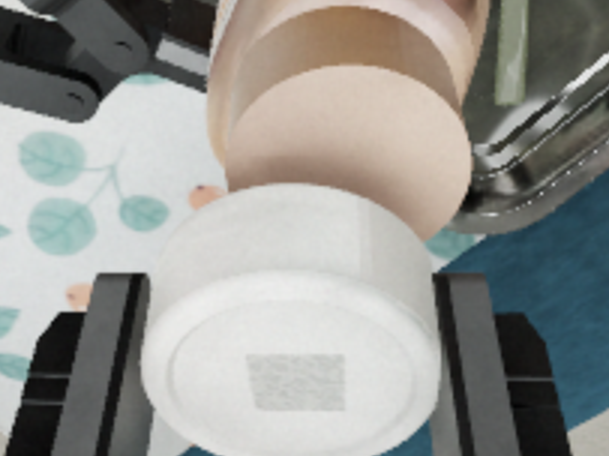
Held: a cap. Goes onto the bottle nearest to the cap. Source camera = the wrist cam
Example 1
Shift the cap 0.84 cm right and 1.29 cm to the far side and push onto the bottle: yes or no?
No. That move goes the wrong way. Swing the cap's tail end 3° to the near side, pivoting on its leading end. Shift the cap 0.84 cm right and 1.29 cm to the near side. Then guide it straight on.

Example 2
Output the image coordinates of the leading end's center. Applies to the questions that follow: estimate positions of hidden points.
(293, 288)

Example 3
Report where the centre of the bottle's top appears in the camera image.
(347, 172)

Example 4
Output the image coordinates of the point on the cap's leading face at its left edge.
(155, 289)

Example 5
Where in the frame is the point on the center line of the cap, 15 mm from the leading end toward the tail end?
(291, 369)

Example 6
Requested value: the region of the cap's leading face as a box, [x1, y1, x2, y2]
[154, 182, 434, 377]

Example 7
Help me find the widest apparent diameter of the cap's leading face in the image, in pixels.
280 px

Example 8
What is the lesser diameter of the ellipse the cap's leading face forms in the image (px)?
194 px

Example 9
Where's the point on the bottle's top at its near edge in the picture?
(347, 63)

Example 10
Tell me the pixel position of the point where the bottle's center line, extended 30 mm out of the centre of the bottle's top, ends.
(357, 317)

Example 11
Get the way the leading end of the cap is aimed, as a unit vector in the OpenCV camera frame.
[0.04, -0.63, 0.78]

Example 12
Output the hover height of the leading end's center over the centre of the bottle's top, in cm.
1.12 cm

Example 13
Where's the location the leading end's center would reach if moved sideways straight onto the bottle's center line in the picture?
(350, 220)

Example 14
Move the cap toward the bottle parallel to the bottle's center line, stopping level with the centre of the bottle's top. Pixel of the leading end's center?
(294, 239)
